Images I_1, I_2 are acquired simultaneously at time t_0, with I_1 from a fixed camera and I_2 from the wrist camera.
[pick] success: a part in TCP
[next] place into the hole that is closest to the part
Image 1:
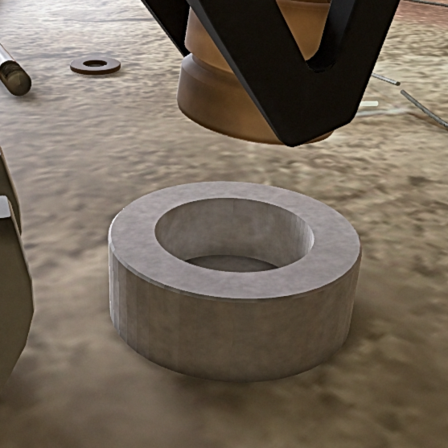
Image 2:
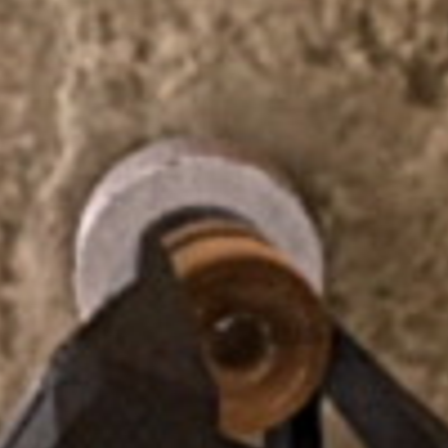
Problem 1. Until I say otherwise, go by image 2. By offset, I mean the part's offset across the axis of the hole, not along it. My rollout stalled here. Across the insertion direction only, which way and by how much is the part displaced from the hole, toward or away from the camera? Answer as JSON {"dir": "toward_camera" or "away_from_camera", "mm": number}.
{"dir": "toward_camera", "mm": 5.2}
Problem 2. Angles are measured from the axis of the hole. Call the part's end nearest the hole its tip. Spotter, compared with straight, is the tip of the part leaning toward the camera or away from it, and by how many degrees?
Away from the camera, 2.9°
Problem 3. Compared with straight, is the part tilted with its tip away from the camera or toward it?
It's tilted with its tip away from the camera.
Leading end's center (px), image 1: [254, 116]
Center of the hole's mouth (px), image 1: [233, 231]
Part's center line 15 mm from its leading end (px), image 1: [269, 44]
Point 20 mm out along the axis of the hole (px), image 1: [239, 146]
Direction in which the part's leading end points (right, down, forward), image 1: [-0.13, 0.86, 0.50]
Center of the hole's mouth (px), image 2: [200, 279]
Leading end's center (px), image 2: [209, 301]
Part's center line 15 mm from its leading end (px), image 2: [225, 327]
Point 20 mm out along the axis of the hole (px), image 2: [208, 316]
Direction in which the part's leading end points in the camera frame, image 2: [-0.14, -0.23, 0.96]
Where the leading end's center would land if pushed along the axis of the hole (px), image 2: [199, 257]
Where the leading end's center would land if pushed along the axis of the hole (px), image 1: [246, 223]
